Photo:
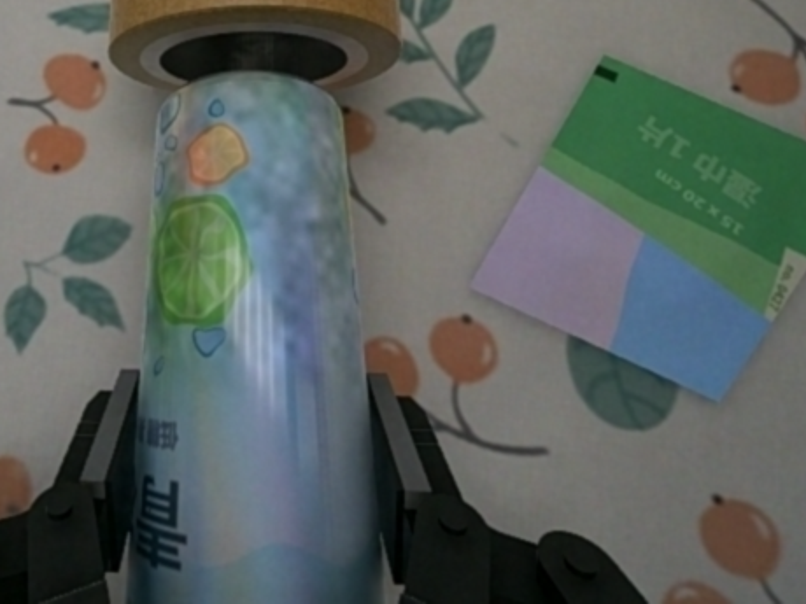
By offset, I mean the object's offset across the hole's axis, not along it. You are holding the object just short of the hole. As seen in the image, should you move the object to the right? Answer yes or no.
Yes
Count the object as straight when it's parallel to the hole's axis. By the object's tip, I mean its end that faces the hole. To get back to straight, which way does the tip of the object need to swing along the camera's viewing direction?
Toward the camera
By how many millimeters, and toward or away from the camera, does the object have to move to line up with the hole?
4.5 mm toward the camera.
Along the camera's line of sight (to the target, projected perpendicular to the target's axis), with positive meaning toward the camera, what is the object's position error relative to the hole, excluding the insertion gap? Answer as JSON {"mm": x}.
{"mm": -4.5}
